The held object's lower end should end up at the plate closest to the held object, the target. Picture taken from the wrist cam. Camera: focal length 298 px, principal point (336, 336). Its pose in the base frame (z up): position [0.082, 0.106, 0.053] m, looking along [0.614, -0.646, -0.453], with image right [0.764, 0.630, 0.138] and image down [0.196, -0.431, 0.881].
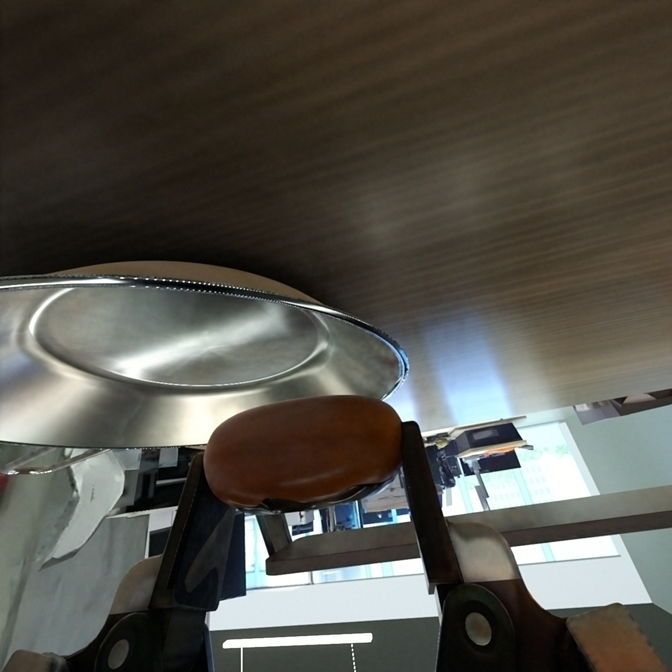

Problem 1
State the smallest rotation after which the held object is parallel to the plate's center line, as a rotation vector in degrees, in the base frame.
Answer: [-3, -3, 0]
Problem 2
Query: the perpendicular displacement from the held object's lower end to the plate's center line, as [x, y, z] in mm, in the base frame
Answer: [-29.4, -17.7, 0.0]
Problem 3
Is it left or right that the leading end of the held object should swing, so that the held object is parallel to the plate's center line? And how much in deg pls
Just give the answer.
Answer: 1° right
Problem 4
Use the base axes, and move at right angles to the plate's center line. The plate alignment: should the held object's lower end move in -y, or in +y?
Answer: -y
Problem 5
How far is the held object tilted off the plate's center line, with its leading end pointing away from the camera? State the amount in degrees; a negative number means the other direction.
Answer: -4
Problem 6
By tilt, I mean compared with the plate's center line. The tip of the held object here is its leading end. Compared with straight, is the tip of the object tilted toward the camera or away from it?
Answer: The tip is tilted 4° toward the camera.
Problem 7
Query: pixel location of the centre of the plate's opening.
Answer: (201, 409)
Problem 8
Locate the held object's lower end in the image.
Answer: (306, 411)
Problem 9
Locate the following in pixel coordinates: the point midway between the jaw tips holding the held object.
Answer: (309, 436)
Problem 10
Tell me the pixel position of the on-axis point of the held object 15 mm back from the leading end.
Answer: (310, 458)
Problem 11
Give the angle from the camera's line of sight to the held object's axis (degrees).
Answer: 81
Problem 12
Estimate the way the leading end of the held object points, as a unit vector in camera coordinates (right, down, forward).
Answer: [-0.14, -0.91, 0.39]
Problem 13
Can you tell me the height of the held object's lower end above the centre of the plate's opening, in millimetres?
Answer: 4.3
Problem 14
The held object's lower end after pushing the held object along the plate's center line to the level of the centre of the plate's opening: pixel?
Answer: (305, 399)
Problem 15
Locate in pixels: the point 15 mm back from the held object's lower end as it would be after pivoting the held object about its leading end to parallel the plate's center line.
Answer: (310, 458)
